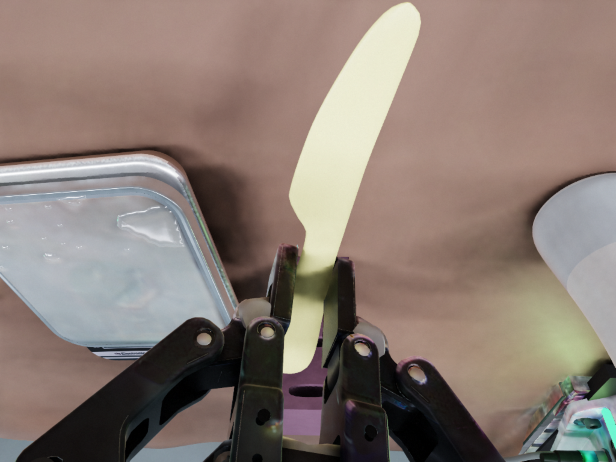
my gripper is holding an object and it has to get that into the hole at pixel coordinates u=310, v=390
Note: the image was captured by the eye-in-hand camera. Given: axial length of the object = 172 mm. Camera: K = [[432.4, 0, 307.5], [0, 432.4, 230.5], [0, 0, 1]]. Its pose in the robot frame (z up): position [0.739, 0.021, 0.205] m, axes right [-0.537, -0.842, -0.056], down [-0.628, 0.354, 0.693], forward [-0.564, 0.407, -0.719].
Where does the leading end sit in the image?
(283, 371)
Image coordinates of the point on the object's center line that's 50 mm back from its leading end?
(304, 307)
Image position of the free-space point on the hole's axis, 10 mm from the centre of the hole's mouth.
(309, 381)
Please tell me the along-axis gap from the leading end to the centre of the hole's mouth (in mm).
21.1 mm
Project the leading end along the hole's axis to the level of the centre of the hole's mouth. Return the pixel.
(287, 390)
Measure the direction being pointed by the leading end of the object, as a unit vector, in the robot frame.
[-0.71, 0.70, 0.08]
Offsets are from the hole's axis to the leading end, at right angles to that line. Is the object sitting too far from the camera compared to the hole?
Yes
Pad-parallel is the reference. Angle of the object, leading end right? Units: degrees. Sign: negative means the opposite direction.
1.2
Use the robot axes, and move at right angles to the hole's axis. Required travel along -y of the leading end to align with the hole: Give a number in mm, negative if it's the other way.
10.9
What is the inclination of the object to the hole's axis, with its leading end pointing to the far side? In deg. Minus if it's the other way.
-1.3
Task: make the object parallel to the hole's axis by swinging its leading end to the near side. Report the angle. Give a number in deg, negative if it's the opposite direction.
-1.3
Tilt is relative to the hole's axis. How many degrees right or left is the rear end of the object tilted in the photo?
15.6° right.
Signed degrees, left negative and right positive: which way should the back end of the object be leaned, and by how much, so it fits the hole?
-15.6°
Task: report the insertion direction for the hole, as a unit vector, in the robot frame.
[-0.87, 0.49, 0.00]
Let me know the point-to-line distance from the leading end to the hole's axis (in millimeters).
12.5 mm
